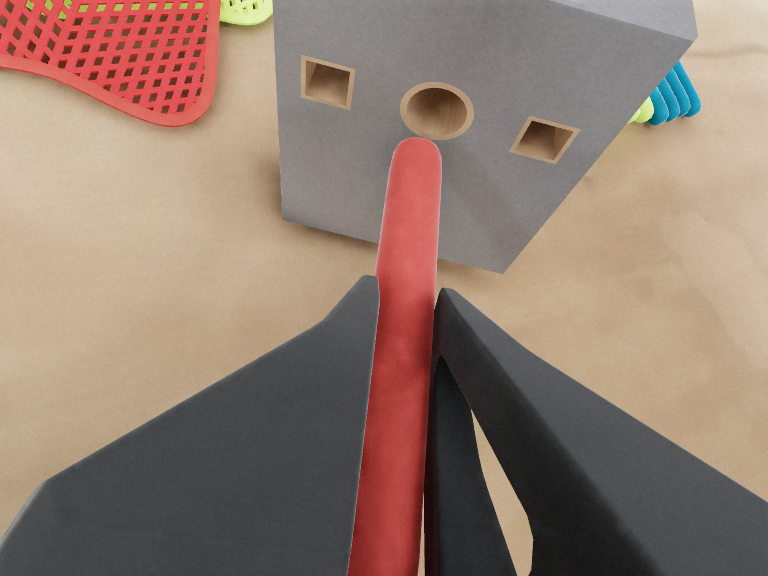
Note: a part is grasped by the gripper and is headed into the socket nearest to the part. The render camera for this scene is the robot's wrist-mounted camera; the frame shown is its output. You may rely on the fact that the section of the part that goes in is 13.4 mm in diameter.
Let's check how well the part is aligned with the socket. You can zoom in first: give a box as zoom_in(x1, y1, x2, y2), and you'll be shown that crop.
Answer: zoom_in(270, 80, 540, 350)
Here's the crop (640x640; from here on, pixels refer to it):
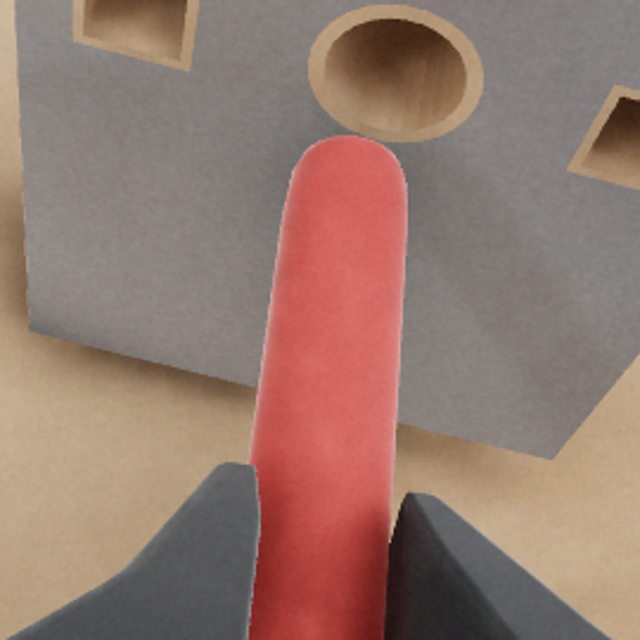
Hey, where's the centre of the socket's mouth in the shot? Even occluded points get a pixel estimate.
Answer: (394, 78)
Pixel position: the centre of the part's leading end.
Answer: (349, 171)
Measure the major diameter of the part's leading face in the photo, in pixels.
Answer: 111 px
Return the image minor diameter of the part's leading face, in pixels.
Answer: 80 px
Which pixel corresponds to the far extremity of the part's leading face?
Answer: (342, 209)
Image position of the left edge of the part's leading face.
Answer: (294, 164)
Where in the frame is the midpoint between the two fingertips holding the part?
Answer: (315, 537)
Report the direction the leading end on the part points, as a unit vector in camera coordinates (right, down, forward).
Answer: [0.10, -0.87, 0.47]
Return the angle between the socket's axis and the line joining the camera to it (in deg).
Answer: 43°
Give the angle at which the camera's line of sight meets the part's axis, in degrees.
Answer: 46°
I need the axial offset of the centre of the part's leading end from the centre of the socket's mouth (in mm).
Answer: 14.6 mm
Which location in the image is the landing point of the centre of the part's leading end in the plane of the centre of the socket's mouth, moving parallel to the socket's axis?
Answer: (369, 75)
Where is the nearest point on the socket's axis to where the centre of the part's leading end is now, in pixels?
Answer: (376, 175)
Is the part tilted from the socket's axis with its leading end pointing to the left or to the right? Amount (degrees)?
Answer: left, 5°
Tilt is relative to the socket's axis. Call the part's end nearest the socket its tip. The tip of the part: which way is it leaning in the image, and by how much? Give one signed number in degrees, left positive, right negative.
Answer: 5°
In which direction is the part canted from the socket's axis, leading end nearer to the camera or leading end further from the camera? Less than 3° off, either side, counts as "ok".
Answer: ok
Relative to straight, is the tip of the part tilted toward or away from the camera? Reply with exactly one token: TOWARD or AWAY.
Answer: AWAY
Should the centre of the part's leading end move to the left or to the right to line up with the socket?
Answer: right
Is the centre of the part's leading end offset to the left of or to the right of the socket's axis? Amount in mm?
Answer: left, 2.9 mm
